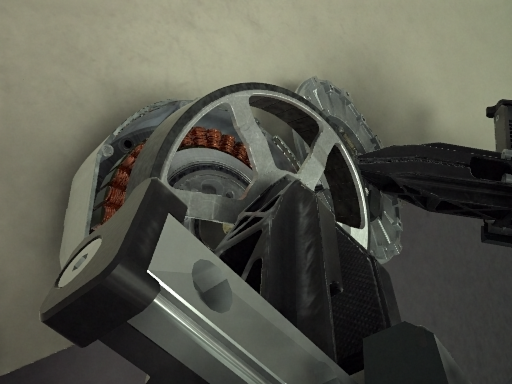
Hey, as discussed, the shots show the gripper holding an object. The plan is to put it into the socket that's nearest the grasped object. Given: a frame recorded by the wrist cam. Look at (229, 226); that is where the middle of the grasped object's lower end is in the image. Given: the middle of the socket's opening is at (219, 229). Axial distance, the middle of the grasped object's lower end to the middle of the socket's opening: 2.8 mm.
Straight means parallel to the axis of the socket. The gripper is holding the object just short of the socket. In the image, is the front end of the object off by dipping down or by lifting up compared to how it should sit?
up
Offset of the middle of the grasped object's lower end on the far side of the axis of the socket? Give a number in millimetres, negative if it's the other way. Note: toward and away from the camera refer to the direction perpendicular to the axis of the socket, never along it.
+2
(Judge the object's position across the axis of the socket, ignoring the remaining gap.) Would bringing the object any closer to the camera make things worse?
No
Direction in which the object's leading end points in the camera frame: [-0.60, 0.11, 0.79]
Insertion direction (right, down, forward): [-0.59, 0.26, 0.77]
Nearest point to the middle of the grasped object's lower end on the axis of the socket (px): (224, 227)
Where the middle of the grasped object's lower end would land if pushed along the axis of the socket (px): (225, 228)
